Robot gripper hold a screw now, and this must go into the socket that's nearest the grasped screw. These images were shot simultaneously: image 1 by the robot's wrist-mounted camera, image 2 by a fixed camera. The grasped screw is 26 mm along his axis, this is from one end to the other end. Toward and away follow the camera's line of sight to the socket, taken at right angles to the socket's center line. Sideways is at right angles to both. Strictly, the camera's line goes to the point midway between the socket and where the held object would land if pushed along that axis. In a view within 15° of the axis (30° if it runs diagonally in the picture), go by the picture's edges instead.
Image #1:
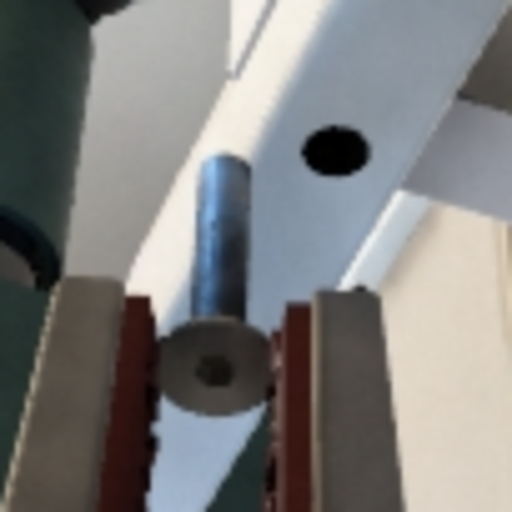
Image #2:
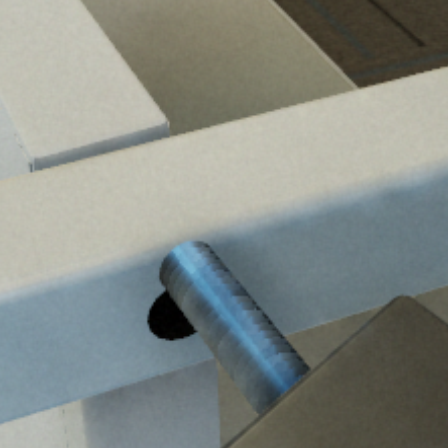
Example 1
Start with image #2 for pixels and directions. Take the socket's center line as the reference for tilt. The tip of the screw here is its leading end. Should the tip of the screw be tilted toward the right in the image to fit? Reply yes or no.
yes
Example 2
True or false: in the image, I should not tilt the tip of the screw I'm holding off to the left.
True
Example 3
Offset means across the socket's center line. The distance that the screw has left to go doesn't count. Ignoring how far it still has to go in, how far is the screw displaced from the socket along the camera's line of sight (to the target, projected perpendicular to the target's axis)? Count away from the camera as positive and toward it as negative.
-10 mm
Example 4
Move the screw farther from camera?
Yes
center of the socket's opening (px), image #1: (336, 151)
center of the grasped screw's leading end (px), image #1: (225, 169)
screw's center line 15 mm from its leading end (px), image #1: (220, 280)
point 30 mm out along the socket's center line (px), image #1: (339, 401)
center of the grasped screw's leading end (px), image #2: (183, 261)
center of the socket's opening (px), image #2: (181, 310)
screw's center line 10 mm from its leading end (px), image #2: (246, 343)
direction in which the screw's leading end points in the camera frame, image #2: [-0.40, -0.40, 0.82]
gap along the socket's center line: 5 mm
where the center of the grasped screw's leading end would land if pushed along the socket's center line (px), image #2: (159, 223)
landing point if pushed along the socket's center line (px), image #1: (227, 132)
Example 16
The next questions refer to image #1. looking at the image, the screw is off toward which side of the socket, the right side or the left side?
the left side
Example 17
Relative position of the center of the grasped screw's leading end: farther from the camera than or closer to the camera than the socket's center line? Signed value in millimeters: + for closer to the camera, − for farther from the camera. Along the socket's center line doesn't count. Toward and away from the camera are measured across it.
2
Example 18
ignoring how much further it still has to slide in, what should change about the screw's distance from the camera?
make it farther
